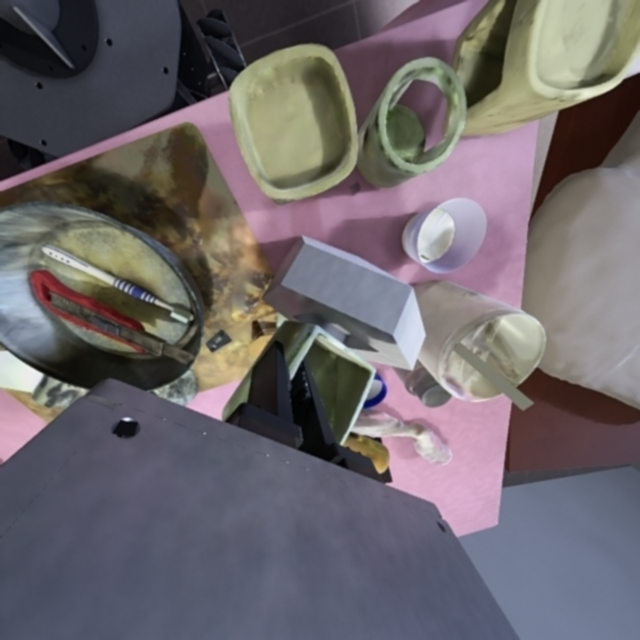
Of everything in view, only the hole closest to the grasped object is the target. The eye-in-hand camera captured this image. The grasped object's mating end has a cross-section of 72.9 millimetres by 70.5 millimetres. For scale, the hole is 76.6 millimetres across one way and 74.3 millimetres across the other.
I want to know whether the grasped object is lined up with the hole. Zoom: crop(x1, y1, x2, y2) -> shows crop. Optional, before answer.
crop(230, 230, 440, 440)
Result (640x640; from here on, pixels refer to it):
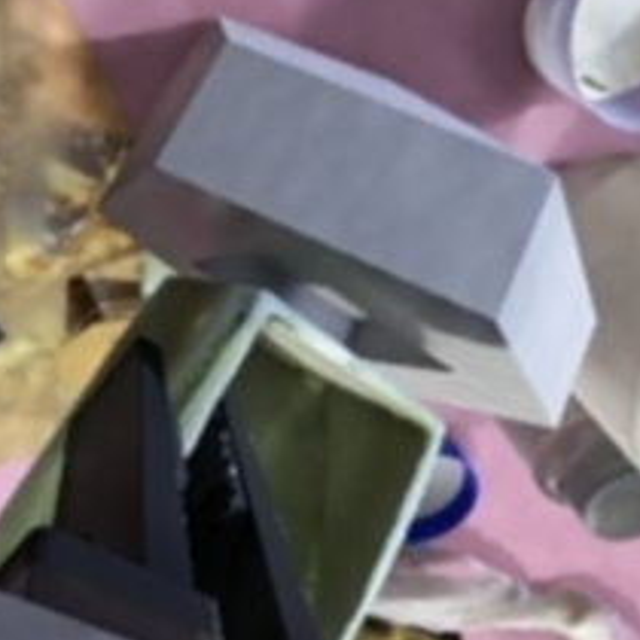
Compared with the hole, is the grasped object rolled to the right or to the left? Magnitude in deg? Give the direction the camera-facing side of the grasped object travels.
6° right
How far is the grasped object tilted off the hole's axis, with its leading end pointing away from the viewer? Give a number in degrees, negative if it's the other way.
0
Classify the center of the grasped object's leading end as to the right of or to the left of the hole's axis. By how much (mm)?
0.3 mm right
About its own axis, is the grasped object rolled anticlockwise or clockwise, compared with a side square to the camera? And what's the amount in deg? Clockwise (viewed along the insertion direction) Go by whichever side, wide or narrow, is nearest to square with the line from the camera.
31° clockwise
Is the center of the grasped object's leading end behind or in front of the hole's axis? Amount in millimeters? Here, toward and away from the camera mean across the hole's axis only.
Unclear from this view: probably between 45.0 mm in front and 24.0 mm in front. A closer look or another angle would help.
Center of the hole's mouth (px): [310, 313]
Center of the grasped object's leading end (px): [297, 342]
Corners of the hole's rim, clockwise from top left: [182, 261], [264, 247], [464, 377], [340, 356]
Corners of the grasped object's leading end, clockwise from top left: [163, 269], [264, 284], [455, 427], [318, 377]
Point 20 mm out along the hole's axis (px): [284, 367]
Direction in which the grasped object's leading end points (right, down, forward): [0.51, -0.83, 0.22]
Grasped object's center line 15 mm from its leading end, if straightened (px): [274, 389]
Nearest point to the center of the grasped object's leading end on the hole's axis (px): [290, 354]
